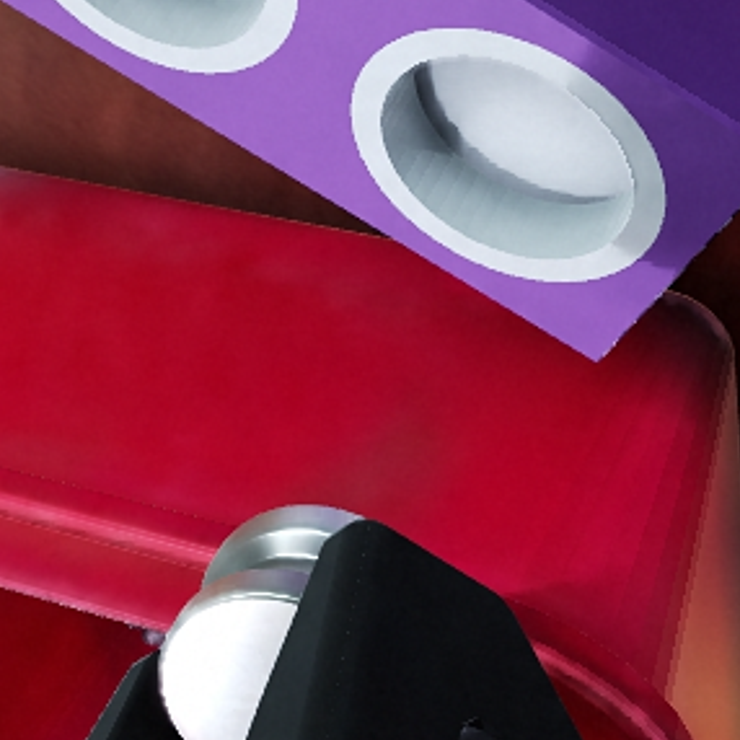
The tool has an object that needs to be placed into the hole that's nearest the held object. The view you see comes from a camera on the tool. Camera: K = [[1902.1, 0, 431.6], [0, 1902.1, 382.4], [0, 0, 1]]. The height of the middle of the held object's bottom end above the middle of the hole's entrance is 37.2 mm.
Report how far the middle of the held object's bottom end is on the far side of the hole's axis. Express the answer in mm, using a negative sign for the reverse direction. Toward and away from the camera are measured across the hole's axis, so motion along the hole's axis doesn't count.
+6

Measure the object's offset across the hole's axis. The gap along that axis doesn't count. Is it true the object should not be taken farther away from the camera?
Yes

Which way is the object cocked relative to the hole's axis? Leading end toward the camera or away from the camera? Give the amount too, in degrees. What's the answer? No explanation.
25° away

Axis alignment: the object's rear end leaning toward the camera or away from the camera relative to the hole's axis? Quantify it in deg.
25° toward

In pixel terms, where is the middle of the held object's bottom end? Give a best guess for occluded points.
[328, 607]

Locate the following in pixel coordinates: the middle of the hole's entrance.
[504, 162]

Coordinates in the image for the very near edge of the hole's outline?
[548, 78]

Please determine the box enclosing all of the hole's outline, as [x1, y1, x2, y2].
[380, 56, 633, 259]

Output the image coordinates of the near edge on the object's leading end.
[376, 519]

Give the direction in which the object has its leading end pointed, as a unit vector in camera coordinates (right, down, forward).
[0.23, -0.46, 0.86]

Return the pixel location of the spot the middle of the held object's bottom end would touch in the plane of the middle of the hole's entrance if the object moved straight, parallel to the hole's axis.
[526, 230]

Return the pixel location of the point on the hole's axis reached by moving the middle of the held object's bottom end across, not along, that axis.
[294, 544]
